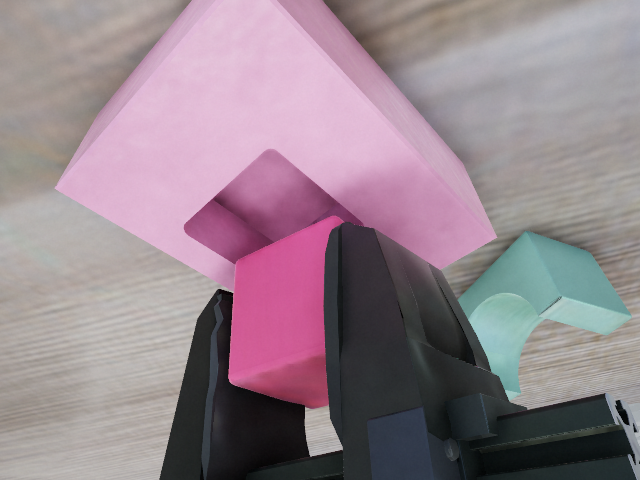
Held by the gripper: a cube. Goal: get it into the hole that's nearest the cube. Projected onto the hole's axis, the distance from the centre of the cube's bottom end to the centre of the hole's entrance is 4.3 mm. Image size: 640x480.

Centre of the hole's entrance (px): [275, 229]
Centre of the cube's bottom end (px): [319, 264]
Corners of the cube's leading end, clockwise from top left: [229, 259], [335, 210], [402, 269], [306, 303]
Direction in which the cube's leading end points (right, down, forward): [-0.05, -0.83, 0.56]
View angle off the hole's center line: 43°
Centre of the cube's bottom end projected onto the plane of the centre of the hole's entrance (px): [318, 251]
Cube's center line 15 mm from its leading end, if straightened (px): [322, 314]
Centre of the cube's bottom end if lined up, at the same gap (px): [275, 242]

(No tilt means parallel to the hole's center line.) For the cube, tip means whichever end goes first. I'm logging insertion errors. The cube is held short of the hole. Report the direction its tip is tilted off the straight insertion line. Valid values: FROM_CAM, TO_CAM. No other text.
TO_CAM

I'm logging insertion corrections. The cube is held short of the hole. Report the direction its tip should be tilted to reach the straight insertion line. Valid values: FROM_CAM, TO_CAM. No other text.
FROM_CAM

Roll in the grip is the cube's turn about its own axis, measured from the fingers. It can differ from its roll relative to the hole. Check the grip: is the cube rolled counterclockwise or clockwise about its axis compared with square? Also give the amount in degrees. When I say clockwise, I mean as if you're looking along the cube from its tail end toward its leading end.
Clockwise, 10°

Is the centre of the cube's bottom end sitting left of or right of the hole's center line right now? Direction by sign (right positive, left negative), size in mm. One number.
10

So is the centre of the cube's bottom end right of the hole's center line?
Yes

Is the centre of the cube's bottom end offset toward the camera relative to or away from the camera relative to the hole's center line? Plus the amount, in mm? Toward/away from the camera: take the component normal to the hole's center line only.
Away, 8 mm

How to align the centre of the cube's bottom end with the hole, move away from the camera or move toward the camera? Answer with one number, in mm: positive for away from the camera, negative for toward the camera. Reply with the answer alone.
-8

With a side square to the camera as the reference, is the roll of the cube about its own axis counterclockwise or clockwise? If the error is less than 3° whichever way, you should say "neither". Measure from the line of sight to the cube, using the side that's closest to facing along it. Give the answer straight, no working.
Counterclockwise

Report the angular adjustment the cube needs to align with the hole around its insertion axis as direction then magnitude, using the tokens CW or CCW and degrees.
CCW 7
